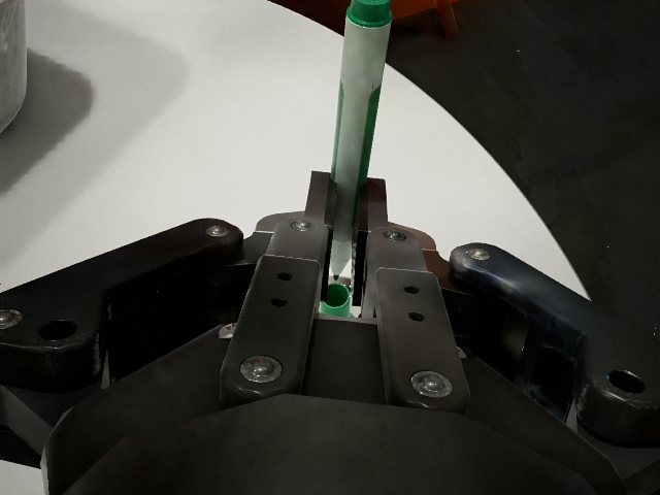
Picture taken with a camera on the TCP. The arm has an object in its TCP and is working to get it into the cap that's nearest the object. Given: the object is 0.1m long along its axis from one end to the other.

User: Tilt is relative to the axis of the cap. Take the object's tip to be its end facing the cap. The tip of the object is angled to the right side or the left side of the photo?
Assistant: It is angled to the left side.
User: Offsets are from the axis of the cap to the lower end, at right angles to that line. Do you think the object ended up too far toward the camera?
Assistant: Yes
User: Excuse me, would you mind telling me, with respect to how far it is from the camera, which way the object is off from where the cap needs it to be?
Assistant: Too near the camera
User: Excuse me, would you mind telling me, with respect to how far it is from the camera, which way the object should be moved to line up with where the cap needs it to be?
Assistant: Farther from the camera
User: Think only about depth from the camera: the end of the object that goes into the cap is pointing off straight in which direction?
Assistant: Toward the camera
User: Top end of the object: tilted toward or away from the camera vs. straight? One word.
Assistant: away
